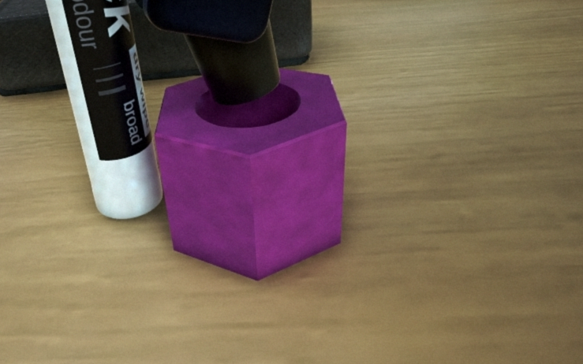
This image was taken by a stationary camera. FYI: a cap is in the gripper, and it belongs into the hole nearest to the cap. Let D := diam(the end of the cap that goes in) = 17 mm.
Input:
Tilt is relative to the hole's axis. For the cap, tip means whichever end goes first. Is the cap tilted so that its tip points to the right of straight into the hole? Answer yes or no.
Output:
yes
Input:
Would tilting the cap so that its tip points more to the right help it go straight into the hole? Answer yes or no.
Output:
no
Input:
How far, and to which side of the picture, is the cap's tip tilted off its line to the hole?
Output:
13° to the right
